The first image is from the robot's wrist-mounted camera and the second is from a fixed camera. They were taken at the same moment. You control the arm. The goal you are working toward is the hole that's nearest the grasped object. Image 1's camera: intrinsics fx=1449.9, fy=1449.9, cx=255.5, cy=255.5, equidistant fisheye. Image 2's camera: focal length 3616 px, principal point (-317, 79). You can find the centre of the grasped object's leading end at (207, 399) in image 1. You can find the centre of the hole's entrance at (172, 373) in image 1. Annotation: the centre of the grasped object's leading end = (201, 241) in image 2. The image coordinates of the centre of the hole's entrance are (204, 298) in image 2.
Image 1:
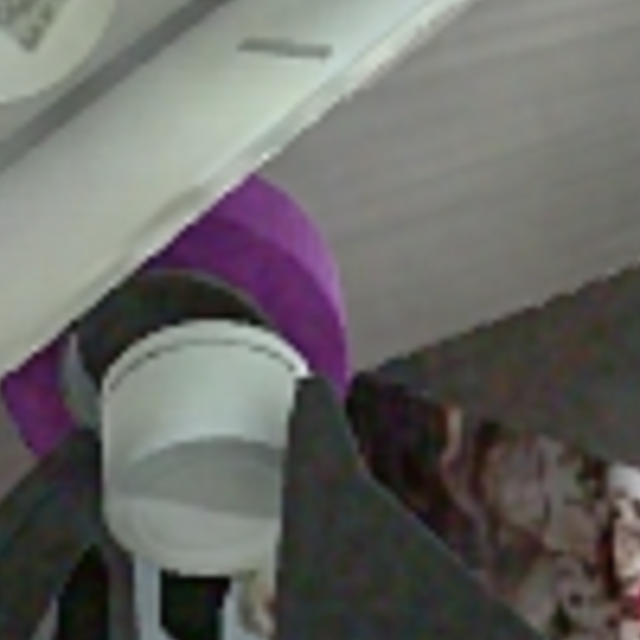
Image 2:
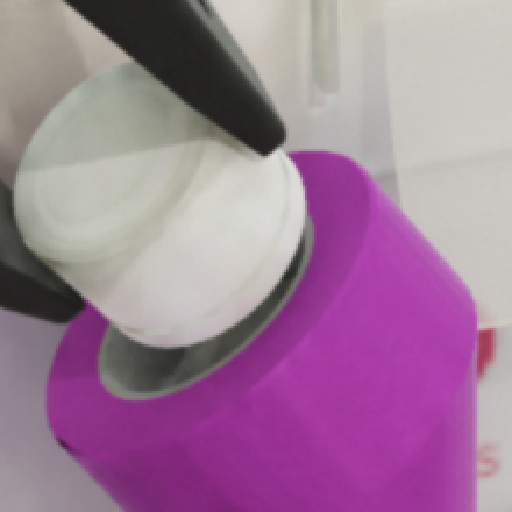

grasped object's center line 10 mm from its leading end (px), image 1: (211, 460)
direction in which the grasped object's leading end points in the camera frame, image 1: [-0.07, -0.65, 0.76]
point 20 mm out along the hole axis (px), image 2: (92, 176)
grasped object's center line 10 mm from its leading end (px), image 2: (150, 195)
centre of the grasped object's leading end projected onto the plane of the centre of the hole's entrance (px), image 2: (237, 281)
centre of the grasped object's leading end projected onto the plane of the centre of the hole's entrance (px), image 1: (208, 374)

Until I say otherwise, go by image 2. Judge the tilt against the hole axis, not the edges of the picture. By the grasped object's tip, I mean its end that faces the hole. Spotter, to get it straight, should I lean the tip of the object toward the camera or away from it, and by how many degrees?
Toward the camera, 17°

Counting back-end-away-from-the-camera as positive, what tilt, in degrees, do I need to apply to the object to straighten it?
17 degrees

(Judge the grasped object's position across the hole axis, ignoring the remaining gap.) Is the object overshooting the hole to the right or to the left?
right

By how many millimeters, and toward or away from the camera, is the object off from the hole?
2.2 mm toward the camera.

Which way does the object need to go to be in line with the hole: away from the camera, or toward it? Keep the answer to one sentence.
It needs to go away from the camera.

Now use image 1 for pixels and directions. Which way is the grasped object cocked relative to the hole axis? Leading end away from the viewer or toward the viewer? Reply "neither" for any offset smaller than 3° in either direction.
toward

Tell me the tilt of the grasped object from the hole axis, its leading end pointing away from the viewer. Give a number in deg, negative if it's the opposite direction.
-17

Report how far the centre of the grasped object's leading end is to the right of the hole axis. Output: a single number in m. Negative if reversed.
0.0046

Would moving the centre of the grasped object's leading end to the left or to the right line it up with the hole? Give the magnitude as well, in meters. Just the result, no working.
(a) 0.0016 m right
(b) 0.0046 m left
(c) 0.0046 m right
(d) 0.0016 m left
b
